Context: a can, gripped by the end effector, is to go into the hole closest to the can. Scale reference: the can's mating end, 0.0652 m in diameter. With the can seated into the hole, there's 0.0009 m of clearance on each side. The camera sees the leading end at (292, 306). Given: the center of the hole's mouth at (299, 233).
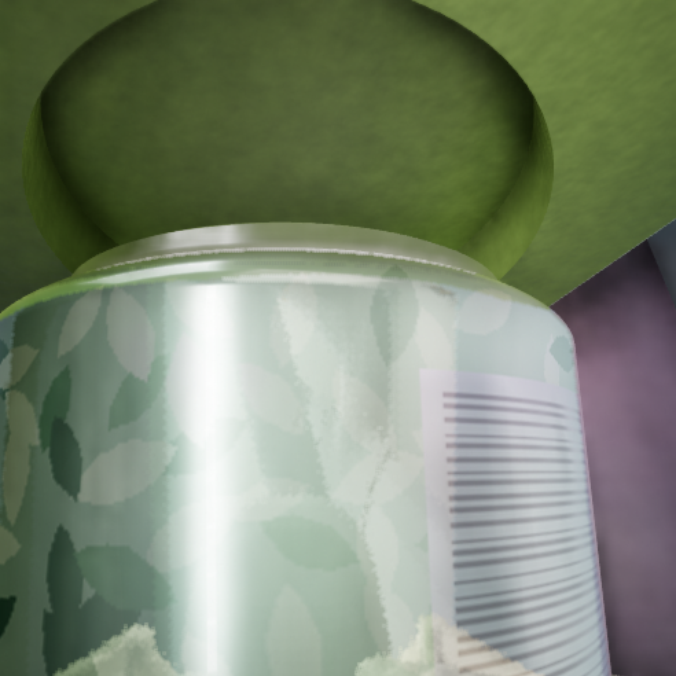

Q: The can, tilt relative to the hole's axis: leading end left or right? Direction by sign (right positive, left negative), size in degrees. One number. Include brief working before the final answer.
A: Leading end at (292, 306)
30 mm back along its center line: (292, 557)
If it were straight, that would be at (297, 554)
The difference has a component of 6.1 px left
At about 9.3 px/mm, that's 6.1 / 9.3 = 0.7 mm
Its tail end leans asin(0.7 / 30) = 1° that way, so its leading end points right
Answer: 1
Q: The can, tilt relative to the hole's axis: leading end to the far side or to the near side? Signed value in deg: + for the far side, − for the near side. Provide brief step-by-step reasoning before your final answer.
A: If it were straight, the can would be seen about 57° from end-on
It's seen about 73° from end-on
Its tail end leans 73 - 57 = 16° to the far side, so its leading end points to the near side
Answer: -16
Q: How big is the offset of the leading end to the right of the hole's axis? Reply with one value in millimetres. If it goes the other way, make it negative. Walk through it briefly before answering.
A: Leading end at (292, 306), hole at (299, 233)
Gap along the axis ≈ 11.9 mm
Pushed straight in, it lands at (290, 233)
Its miss has a component of 9.2 px left
Scale that way ≈ 7.4 px/mm
Offset = 9.2 / 7.4 = 1.2 mm
Answer: -1.2
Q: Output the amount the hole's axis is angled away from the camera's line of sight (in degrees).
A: 50°
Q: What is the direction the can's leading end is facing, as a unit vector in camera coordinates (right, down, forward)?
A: [-0.03, -0.97, 0.22]
